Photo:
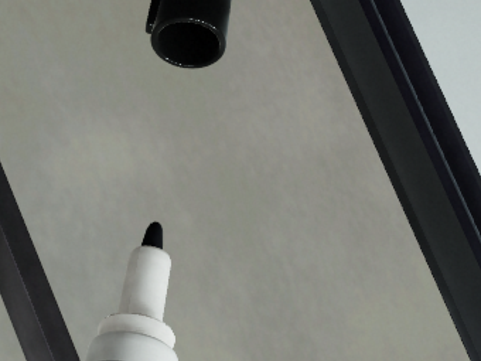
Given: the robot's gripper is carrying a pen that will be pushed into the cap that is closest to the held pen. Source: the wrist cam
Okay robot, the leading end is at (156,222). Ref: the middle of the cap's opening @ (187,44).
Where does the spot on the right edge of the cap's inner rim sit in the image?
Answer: (218,49)
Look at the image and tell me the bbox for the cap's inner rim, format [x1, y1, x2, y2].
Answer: [156, 23, 218, 65]
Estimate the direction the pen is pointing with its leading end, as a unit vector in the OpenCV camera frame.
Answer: [0.21, -0.80, 0.57]
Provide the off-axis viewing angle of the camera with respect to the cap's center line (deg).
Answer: 49
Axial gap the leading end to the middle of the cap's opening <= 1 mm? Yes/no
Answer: no
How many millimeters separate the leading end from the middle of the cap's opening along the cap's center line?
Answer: 34.5 mm
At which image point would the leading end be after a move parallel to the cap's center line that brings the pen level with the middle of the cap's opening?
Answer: (184,73)
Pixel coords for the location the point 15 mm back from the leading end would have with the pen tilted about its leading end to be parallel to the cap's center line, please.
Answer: (142,298)
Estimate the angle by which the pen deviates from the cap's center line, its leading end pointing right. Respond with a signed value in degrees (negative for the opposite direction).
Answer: 0
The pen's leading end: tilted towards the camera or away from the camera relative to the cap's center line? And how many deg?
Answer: 6 deg away
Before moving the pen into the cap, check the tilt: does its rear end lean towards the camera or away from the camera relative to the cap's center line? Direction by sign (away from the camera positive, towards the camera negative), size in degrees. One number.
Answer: -6
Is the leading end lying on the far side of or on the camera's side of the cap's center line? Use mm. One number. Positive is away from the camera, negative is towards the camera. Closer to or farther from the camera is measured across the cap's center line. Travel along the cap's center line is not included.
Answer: 8.4
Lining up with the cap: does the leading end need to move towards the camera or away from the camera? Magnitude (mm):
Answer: 8.4 mm towards
